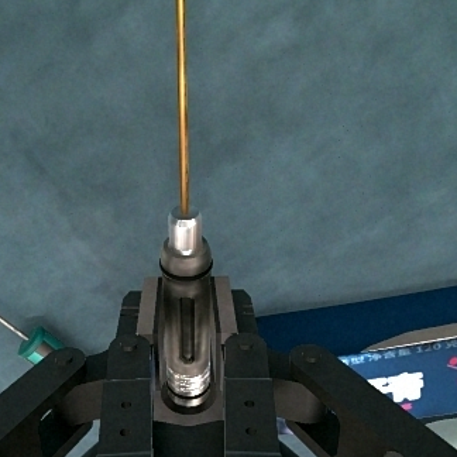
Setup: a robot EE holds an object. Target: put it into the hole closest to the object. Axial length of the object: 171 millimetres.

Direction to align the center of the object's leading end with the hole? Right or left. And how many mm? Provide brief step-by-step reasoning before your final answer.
Leading end at x=188, y=391, hole at x=188, y=392
Gap along the axis ≈ 1.1 mm
Pushed straight in, it lands at x=188, y=393
Its miss has a component of 0.1 px right
Scale that way ≈ 2.4 px/mm
Offset = 0.1 / 2.4 = 0.0 mm
=> 0.0 mm
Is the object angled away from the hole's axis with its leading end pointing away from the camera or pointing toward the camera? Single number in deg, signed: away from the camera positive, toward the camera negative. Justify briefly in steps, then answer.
If it were straight, the object would be seen about 42° from end-on
It's seen about 39° from end-on
Its tail end leans 42 - 39 = 3° toward the camera, so its leading end points away from the camera
=> 3
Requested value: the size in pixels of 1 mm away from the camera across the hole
1.8
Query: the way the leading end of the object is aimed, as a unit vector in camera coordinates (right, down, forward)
[0.03, 0.80, 0.60]
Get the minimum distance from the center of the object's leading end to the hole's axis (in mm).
0.6 mm
